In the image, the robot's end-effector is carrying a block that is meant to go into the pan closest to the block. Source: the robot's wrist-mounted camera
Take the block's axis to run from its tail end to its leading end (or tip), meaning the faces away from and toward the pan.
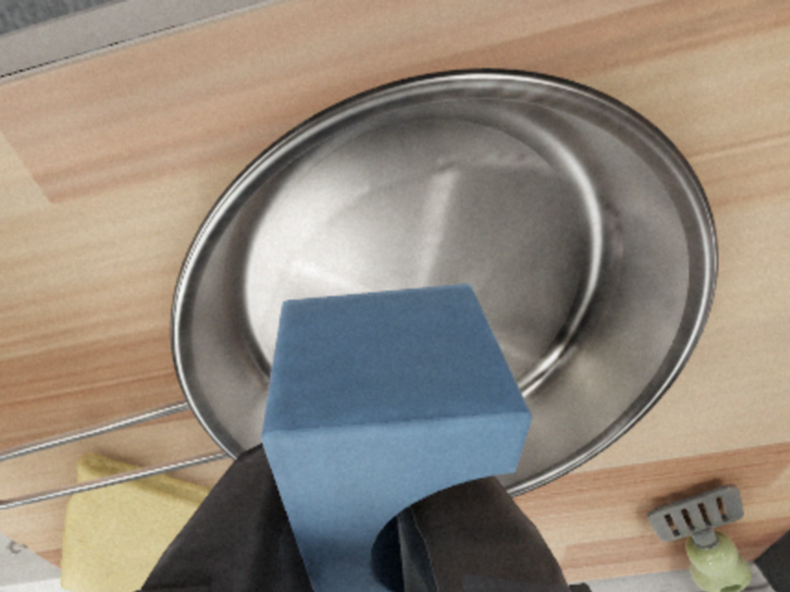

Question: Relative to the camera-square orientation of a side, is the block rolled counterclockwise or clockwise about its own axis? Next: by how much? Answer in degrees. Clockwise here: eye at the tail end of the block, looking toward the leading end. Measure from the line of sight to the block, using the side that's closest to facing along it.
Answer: clockwise, 3°
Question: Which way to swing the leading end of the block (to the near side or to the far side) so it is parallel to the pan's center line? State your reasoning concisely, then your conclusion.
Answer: Leading end at (382, 428)
30 mm back along its center line: (397, 562)
If it were straight, that would be at (399, 565)
The difference has a component of 3.5 px to the near side
At about 2.78 px/mm, that's 3.5 / 2.78 = 1.3 mm
Its tail end leans asin(1.3 / 30) = 2° that way, so its leading end points to the far side
Final answer: near side
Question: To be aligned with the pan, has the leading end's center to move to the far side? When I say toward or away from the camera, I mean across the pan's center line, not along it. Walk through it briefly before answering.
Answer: Leading end at (382, 428), pan at (434, 389)
Gap along the axis ≈ 4.1 mm
Pushed straight in, it lands at (380, 414)
Its miss has a component of 14.1 px to the far side
Scale that way ≈ 3.43 px/mm
Offset = 14.1 / 3.43 = 4.1 mm
Final answer: no
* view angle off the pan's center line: 44°
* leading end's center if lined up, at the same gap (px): (438, 403)
